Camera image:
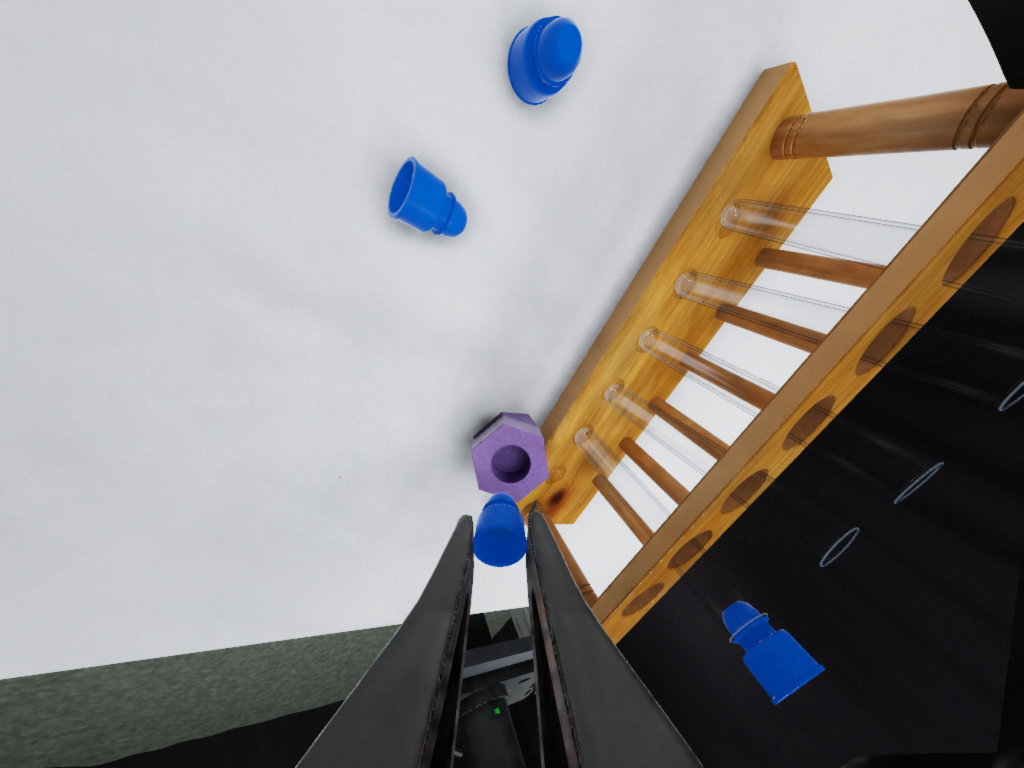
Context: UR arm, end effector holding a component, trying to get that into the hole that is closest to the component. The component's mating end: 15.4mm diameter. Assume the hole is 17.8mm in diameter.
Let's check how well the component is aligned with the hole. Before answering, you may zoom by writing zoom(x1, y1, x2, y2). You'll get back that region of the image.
zoom(430, 430, 590, 590)
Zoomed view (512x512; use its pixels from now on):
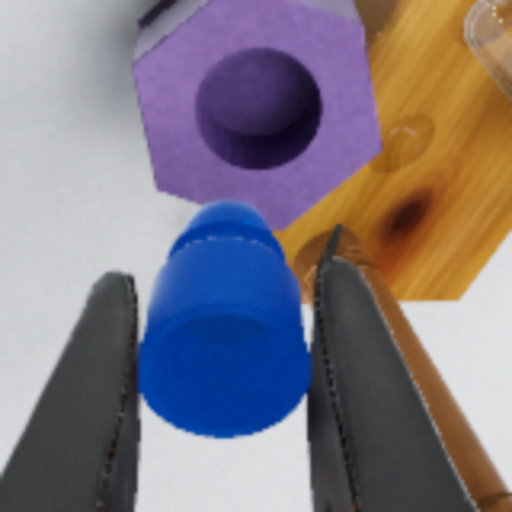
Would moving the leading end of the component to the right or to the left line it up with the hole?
Right
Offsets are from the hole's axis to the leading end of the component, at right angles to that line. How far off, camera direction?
2.6 mm too far from the camera.
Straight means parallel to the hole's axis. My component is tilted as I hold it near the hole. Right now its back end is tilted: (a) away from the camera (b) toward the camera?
a
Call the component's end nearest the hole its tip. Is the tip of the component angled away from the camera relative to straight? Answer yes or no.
no
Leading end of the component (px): (227, 226)
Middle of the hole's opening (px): (258, 109)
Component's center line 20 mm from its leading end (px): (223, 373)
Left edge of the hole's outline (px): (194, 111)
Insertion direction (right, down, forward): [-0.03, -0.13, 0.99]
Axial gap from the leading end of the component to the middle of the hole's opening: 27.3 mm
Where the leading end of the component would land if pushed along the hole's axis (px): (229, 128)
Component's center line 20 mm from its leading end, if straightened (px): (225, 335)
